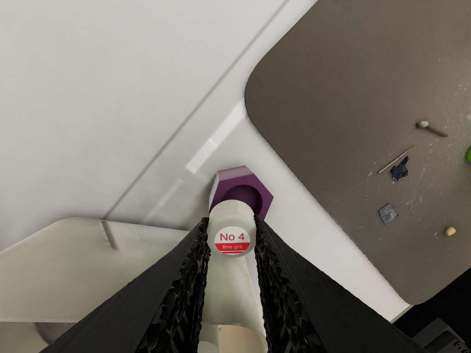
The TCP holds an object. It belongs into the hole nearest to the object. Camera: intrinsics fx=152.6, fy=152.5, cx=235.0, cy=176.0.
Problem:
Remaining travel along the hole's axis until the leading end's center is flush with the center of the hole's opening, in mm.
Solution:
14.1 mm
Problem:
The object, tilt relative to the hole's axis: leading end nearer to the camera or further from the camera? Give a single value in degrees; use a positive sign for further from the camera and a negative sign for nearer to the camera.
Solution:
-3
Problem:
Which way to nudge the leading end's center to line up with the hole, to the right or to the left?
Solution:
Right
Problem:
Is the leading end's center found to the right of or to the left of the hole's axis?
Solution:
Left
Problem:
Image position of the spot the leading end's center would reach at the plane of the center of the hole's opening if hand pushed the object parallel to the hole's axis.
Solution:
(229,209)
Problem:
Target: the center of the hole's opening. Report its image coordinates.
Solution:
(242,204)
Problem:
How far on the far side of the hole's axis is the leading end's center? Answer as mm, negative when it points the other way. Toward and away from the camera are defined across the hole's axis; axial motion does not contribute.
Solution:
+0.9
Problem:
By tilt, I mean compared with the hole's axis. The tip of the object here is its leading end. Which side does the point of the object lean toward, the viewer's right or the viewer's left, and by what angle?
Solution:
The viewer's right, 8°
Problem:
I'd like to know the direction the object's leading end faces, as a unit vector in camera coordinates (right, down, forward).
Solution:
[-0.02, -0.33, 0.94]
